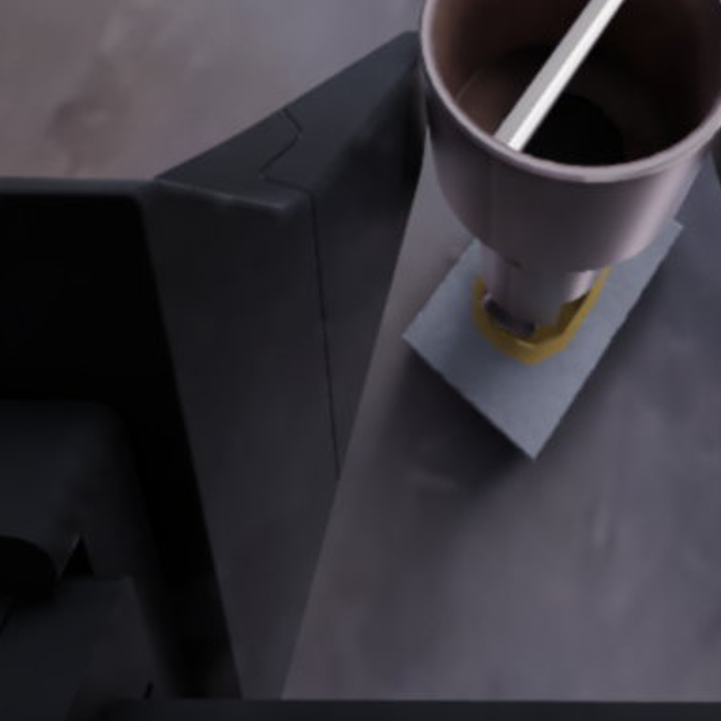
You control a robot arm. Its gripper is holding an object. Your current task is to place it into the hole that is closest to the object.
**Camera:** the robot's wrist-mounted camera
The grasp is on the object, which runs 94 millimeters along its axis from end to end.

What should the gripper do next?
Tilt the object's upper end 3 degrees left and 16 degrees down in the image, pivoting on its lower end. Shift the object 1.4 mm right and 1.1 mm down in the image. Then push it straight in.
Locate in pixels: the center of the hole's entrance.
(545, 267)
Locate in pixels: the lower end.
(540, 261)
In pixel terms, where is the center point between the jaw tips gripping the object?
(552, 66)
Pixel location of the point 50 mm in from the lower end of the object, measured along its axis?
(555, 169)
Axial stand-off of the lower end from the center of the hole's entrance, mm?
Unclear from nearly end-on: about 0 to 11 mm. A look from the side would settle it.
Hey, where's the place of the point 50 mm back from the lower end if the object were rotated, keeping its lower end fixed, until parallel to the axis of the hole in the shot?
(543, 250)
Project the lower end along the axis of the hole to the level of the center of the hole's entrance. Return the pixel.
(540, 262)
